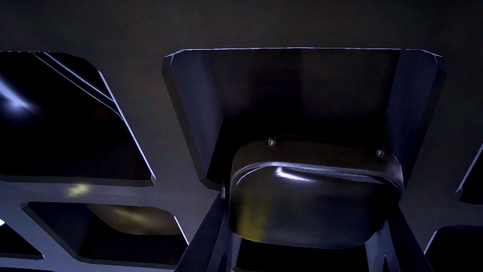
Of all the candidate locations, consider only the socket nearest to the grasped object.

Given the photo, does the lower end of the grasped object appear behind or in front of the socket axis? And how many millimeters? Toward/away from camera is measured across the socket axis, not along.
10.4 mm behind
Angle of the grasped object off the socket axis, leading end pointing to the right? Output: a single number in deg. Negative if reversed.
-1
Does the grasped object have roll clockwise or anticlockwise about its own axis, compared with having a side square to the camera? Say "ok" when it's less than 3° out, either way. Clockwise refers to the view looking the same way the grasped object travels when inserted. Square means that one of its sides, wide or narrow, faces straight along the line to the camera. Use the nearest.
Clockwise
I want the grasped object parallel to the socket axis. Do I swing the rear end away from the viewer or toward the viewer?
Toward
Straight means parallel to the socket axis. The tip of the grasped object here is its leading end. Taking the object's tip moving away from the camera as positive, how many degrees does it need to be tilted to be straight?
3°
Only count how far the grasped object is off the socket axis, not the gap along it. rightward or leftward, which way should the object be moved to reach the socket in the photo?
leftward
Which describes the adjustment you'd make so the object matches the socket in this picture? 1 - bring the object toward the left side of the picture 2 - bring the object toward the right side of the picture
1
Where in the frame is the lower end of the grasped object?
(307, 176)
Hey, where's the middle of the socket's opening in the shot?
(298, 137)
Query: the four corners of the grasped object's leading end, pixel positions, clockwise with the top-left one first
(245, 125), (401, 140), (353, 213), (236, 202)
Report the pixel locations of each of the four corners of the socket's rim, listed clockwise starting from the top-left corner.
(154, 49), (456, 49), (399, 199), (203, 191)
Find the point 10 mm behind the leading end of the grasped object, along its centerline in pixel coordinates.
(307, 210)
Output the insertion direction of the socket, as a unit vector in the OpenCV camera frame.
[0.10, -0.82, 0.56]
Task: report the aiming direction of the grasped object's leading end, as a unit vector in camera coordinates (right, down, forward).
[0.08, -0.85, 0.52]
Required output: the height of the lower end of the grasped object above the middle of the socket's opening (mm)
5.4
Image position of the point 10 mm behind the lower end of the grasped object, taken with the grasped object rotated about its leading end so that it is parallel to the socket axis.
(306, 209)
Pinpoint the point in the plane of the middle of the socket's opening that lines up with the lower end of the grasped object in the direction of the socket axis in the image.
(307, 159)
